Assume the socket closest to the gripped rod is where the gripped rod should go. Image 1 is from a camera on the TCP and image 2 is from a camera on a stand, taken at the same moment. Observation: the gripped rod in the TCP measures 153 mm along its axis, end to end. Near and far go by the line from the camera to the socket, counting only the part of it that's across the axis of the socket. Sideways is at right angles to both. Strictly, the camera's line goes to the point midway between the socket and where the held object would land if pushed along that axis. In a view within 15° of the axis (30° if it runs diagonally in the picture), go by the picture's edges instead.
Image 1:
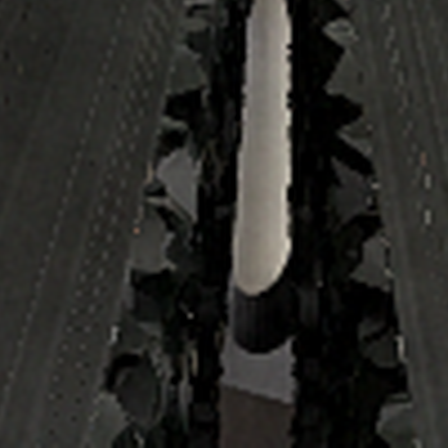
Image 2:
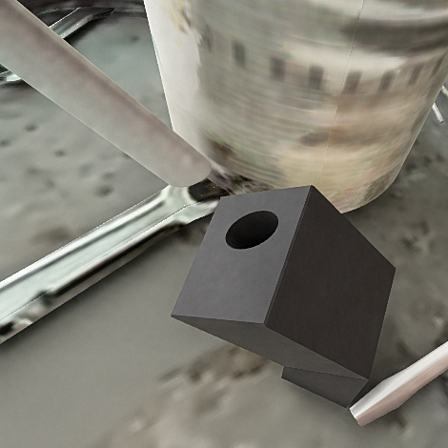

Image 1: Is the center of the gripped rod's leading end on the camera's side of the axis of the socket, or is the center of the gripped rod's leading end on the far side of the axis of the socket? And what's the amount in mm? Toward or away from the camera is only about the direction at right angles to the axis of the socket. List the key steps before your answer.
Image 1: leading end at [261, 256], socket at [267, 305]
Image 2: leading end at [192, 175], socket at [251, 229]
Let g be the gap along the axis, d the offset away from image 1's camera, and s the offset to the right in image 1
s ≈ -0.9 mm
In image 1 it looks 6.7 mm out along the axis: 0.46 g + 0.89 d = 6.7
In image 2 it looks 15.6 mm out along the axis: 0.82 g + 0.4 d + 0.4 s = 15.6
Solving: g = 21.1 mm, d = -3.4 mm
So: Camera's side, 3.4 mm
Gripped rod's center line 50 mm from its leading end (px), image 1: [270, 15]
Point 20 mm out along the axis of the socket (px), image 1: [268, 240]
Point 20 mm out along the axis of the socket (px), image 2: [185, 181]
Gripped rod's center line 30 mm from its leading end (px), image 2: [37, 56]
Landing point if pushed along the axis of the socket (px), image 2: [261, 228]
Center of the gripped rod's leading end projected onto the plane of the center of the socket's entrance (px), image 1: [261, 324]

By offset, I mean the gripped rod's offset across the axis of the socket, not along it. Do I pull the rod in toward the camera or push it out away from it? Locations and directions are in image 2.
Push it out away from the camera, 2.9 mm.

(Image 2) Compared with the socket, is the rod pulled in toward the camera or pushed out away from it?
Pulled in
